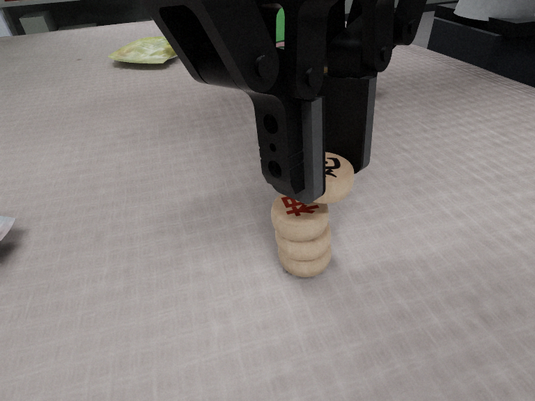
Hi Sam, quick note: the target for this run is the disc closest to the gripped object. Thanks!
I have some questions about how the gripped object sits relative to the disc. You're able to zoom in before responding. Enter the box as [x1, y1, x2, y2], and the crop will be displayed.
[250, 120, 400, 270]
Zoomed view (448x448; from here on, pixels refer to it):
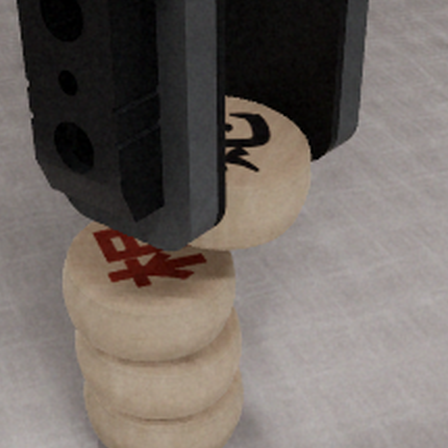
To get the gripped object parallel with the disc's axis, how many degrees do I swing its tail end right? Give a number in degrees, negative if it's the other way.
-4
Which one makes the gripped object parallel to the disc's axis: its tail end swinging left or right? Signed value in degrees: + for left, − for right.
4
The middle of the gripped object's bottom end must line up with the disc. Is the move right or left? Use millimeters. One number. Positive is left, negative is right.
8.3
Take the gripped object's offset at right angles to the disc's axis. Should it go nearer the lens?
Yes
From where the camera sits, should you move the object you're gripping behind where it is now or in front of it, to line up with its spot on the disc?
In front
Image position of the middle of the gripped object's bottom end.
[211, 201]
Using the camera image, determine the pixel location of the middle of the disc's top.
[149, 252]
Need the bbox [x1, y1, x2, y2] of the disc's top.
[67, 203, 232, 308]
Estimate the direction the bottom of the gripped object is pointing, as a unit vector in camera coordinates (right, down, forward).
[-0.03, 0.78, 0.62]
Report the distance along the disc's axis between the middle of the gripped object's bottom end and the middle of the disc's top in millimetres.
6.3 mm
